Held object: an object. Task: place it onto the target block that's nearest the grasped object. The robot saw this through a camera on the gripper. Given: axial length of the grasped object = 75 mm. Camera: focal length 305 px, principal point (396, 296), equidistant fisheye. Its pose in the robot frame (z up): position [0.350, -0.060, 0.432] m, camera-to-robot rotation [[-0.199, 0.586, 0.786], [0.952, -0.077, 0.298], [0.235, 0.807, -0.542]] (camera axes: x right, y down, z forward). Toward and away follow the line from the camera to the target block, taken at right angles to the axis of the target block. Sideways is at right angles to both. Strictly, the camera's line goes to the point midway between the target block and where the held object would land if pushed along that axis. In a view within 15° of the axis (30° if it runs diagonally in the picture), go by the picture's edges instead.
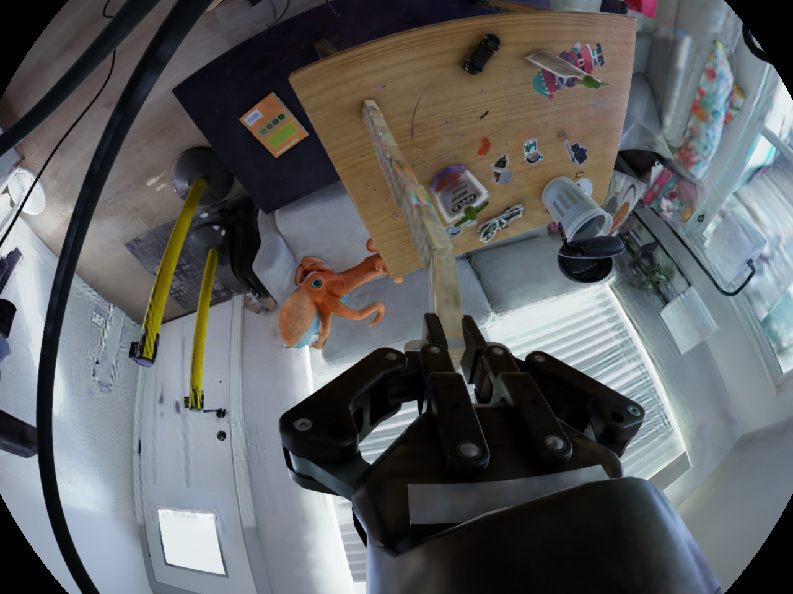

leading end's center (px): (440, 265)
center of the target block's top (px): (438, 259)
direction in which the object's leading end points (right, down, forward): [0.04, -0.73, 0.69]
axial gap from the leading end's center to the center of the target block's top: 7 mm
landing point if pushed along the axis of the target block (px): (437, 257)
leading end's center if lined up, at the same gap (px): (441, 267)

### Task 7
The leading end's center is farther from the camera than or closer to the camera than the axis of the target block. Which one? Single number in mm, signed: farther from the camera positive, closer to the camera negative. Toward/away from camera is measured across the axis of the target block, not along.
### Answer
-2

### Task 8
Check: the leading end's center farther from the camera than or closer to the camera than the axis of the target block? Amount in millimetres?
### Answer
closer, 2 mm

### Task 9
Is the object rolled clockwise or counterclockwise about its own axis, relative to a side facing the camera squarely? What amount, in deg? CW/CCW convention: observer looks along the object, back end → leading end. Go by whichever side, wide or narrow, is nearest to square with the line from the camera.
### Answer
clockwise, 12 degrees

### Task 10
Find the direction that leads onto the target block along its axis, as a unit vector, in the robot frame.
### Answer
[0.00, 0.00, -1.00]

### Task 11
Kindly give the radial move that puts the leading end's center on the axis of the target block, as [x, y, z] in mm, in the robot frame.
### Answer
[1.6, 1.3, 0.0]

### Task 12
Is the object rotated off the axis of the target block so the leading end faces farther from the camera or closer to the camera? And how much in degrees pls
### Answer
farther, 15 degrees

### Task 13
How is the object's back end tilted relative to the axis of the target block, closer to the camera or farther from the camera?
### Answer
closer

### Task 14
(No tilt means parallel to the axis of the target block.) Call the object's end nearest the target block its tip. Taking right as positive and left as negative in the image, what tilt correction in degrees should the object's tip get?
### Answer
-11°

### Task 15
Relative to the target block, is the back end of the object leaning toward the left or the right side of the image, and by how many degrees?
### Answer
Toward the left side, 11 degrees
